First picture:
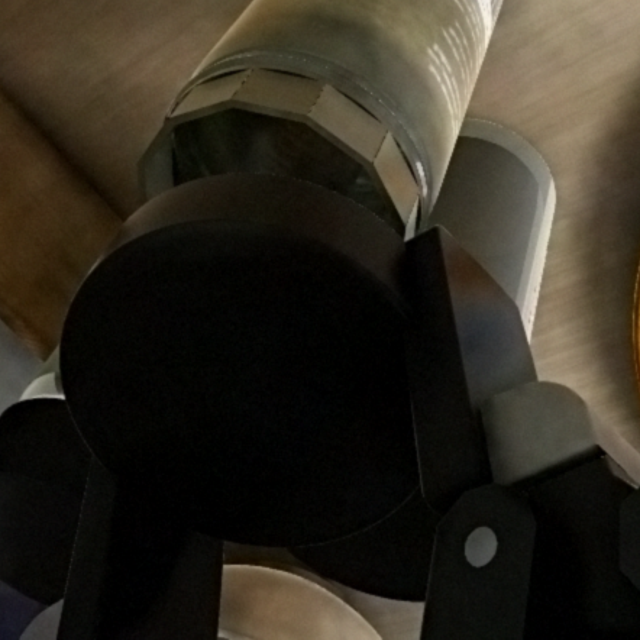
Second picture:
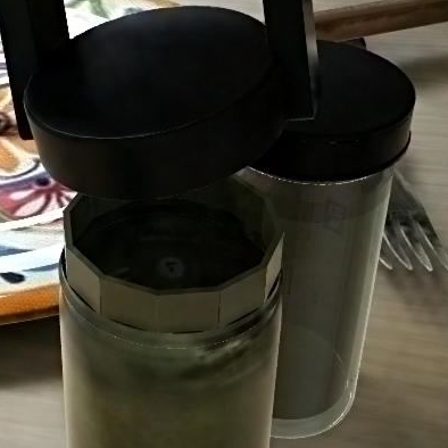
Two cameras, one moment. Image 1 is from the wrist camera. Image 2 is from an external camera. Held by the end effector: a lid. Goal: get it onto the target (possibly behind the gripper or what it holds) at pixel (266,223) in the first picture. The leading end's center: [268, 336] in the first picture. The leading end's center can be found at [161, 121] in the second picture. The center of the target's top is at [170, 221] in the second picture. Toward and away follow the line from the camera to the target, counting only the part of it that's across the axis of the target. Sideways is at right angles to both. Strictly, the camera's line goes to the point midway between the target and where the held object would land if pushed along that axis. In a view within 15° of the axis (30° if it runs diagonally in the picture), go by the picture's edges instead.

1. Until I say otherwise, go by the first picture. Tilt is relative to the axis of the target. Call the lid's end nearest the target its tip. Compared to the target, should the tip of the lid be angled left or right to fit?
Right.
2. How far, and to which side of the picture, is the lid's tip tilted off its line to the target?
3° to the left
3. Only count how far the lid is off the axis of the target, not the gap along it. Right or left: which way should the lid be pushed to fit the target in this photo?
It should be pushed to the left.
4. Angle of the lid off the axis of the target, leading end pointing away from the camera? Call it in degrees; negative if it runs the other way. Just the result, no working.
+12
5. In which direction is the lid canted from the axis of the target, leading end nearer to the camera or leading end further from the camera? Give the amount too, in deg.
12° further
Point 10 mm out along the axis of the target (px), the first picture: [242, 265]
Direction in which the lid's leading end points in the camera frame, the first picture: [0.15, -0.35, 0.92]
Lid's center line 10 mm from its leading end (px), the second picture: [151, 79]
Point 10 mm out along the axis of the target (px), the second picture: [171, 181]
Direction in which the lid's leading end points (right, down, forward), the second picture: [0.24, 0.84, 0.49]
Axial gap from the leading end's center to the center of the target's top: 19.1 mm
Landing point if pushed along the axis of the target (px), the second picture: [160, 198]
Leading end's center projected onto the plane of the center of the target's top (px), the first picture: [310, 249]
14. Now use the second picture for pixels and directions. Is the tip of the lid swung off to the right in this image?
Yes.
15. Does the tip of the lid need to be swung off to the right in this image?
No.
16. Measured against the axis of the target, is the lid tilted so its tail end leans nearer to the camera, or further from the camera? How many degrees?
1° nearer
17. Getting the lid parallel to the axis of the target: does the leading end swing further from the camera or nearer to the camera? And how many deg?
1° nearer
